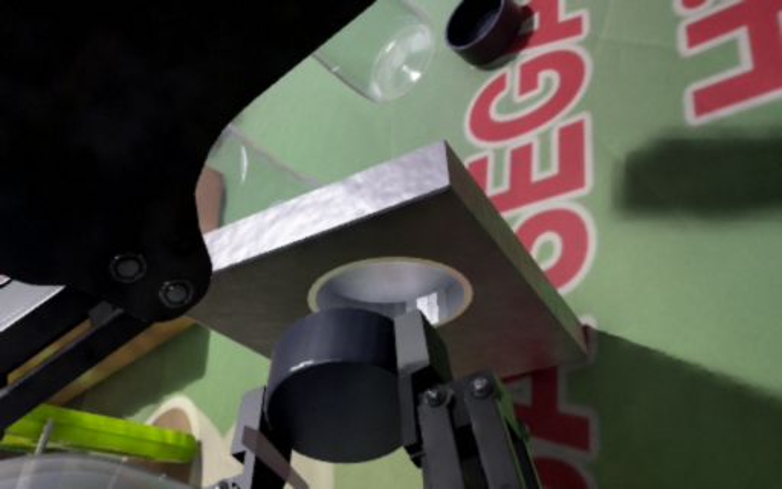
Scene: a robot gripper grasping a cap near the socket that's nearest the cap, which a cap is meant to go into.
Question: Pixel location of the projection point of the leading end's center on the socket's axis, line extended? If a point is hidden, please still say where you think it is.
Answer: (393, 376)
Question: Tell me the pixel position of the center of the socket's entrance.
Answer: (390, 300)
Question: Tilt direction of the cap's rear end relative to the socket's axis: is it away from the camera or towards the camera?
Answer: towards
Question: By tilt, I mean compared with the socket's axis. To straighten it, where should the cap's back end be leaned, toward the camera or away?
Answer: It should be leaned away from the camera.
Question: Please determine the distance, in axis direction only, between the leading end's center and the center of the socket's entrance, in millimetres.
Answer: 24.7 mm
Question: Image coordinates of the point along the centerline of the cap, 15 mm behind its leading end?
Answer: (344, 407)
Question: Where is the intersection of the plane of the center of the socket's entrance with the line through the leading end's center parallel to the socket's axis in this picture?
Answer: (346, 284)
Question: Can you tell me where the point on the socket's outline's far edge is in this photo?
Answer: (389, 332)
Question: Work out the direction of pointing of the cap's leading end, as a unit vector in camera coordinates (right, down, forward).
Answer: [-0.02, -0.57, 0.82]
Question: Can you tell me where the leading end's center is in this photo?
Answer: (346, 364)
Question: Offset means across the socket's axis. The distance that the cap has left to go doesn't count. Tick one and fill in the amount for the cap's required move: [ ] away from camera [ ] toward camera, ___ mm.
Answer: Away from camera, 10.5 mm
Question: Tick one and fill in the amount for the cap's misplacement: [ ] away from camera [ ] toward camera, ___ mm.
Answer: Toward camera, 10.5 mm
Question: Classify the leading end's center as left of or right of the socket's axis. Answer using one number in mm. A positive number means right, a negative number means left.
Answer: -12.9
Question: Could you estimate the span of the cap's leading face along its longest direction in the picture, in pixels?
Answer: 148 px
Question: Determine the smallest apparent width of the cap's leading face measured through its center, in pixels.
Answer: 106 px
